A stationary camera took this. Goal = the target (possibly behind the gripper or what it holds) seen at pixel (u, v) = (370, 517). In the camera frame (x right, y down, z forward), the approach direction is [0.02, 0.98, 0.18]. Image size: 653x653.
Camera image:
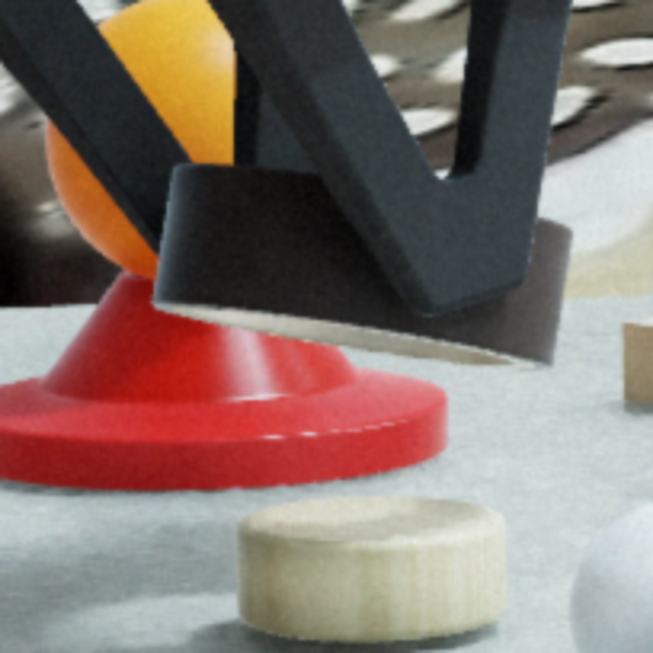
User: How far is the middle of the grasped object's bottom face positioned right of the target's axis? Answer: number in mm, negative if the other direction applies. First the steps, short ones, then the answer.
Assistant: Lower end at (352, 338), target at (370, 517)
Gap along the axis ≈ 20.4 mm
Pushed straight on, it lands at (356, 505)
Its miss has a component of 13.7 px left
Scale that way ≈ 8.33 px/mm
Offset = 13.7 / 8.33 = 1.6 mm
Final answer: -1.6
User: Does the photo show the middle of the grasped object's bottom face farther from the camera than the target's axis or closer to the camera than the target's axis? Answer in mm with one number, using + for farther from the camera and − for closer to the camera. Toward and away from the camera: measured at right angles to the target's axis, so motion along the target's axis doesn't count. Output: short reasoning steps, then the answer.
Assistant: Lower end at (352, 338), target at (370, 517)
Gap along the axis ≈ 20.4 mm
Pushed straight on, it lands at (356, 505)
Its miss has a component of 12.6 px farther from the camera
Scale that way ≈ 1.46 px/mm
Offset = 12.6 / 1.46 = 8.6 mm
Final answer: 8.6
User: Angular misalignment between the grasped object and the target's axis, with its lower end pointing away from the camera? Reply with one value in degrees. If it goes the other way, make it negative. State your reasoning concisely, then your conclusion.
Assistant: If it were straight, the grasped object would be seen about 82° from end-on
It's seen about 93° from end-on
Its upper end leans 93 - 82 = 11° farther from the camera, so its lower end points closer to the camera
Final answer: -11
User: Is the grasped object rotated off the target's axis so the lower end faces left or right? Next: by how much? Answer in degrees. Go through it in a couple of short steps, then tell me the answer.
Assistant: Lower end at (352, 338)
10 mm back along its center line: (365, 256)
If it were straight, that would be at (350, 255)
The difference has a component of 15.0 px right
At about 8.33 px/mm, that's 15.0 / 8.33 = 1.8 mm
Its upper end leans asin(1.8 / 10) = 10° that way, so its lower end points left
Final answer: 10° left
